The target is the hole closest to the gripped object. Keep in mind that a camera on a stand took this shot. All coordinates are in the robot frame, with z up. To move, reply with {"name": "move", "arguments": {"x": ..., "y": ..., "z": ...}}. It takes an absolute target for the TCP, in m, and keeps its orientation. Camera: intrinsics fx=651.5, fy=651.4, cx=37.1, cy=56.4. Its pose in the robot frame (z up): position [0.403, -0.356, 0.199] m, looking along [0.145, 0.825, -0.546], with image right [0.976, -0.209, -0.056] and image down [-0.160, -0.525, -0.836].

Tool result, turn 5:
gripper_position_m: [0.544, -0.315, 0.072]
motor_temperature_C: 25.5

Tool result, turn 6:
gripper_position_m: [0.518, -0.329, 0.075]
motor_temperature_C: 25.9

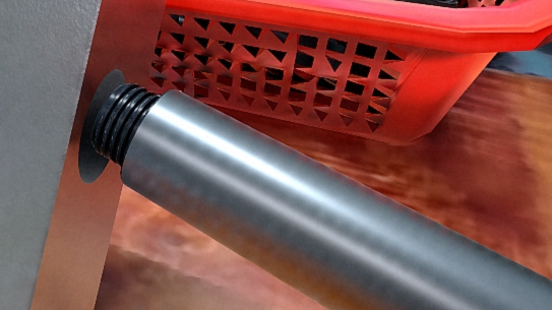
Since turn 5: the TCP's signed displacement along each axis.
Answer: [-0.026, -0.014, 0.003]
